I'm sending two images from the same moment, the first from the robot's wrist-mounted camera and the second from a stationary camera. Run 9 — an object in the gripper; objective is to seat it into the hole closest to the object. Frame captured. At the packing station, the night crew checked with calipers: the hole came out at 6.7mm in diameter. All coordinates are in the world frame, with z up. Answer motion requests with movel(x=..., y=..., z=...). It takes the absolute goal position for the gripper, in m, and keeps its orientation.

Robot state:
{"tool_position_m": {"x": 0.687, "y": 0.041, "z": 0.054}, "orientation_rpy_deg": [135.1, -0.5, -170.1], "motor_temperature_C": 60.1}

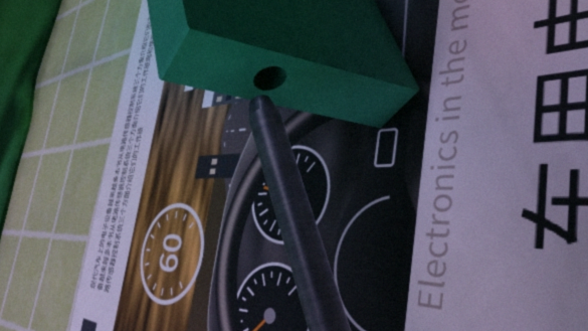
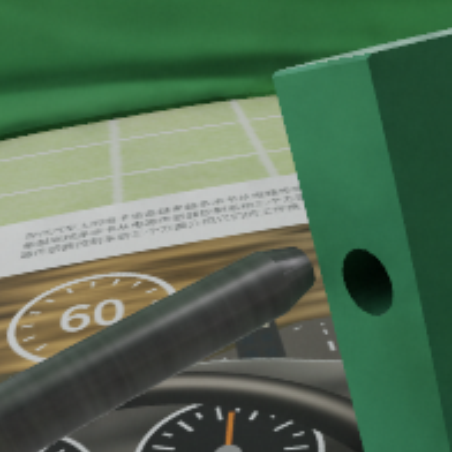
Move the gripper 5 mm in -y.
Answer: movel(x=0.687, y=0.036, z=0.054)
